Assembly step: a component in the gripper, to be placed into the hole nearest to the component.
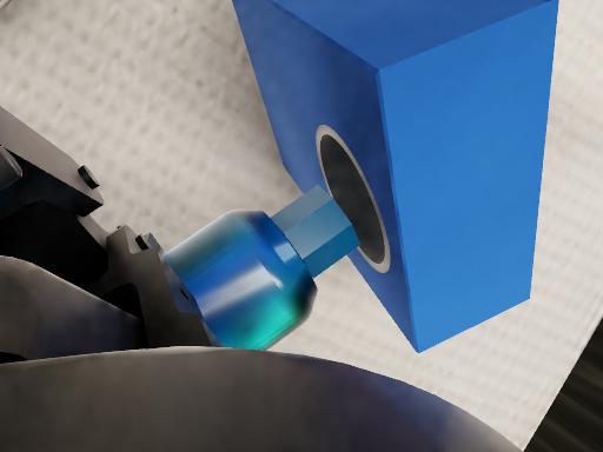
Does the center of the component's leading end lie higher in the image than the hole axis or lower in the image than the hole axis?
Lower

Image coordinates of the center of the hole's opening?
(350, 200)

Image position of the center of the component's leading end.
(337, 216)

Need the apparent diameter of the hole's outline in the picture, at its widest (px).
141

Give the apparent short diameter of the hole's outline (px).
35

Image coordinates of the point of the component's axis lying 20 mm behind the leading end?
(283, 254)

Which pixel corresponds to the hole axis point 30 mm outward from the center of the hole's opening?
(262, 239)

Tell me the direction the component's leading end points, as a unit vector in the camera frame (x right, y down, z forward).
[0.81, -0.57, 0.14]

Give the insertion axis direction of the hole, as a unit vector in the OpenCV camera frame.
[0.91, -0.40, 0.13]

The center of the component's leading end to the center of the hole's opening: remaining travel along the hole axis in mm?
6.8 mm

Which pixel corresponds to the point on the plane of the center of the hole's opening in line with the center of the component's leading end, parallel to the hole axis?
(356, 207)

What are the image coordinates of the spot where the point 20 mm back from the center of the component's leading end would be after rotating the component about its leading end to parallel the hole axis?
(276, 243)
